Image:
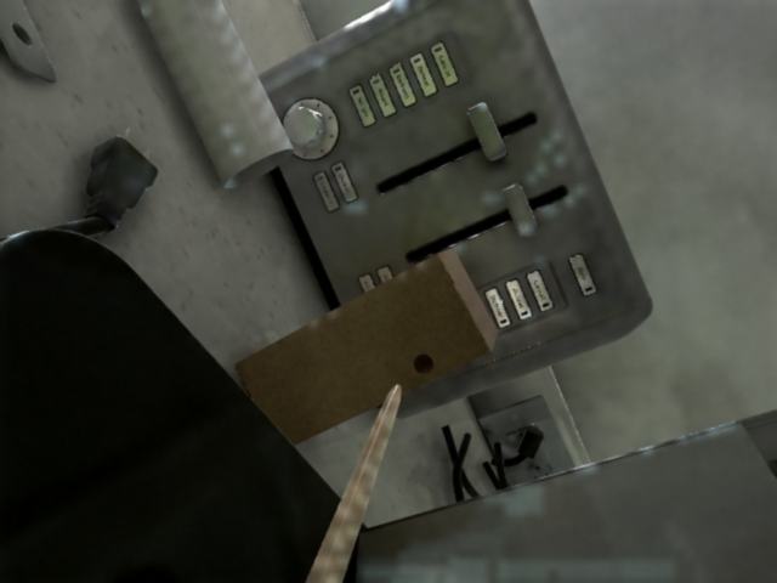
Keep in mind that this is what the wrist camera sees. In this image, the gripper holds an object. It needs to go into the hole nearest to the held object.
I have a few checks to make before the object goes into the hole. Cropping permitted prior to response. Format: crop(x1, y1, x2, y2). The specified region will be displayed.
crop(330, 310, 460, 440)
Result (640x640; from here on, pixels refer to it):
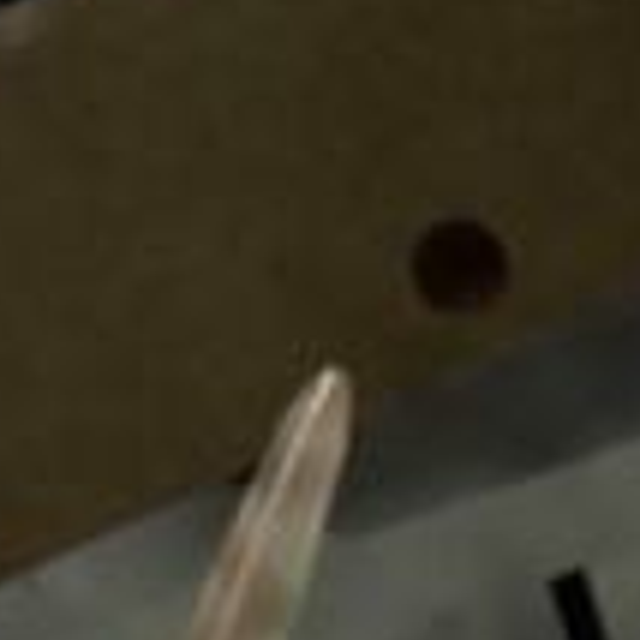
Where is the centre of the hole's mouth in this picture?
[459, 267]
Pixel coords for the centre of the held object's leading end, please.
[333, 381]
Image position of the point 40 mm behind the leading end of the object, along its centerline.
[259, 577]
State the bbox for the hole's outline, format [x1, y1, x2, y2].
[411, 219, 507, 314]
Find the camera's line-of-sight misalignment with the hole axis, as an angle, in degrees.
18.3 degrees
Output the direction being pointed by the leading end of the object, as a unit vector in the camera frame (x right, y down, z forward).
[0.13, -0.15, 0.98]
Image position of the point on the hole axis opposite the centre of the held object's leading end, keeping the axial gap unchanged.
[384, 363]
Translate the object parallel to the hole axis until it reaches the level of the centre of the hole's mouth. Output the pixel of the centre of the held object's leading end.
[414, 283]
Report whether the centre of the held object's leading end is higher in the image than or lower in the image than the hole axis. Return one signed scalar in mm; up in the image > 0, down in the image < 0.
-2
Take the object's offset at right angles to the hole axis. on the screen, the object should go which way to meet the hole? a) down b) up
b
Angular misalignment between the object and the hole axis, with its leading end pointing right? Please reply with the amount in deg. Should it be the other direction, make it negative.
-6.9
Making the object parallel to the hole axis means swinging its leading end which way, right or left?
Right
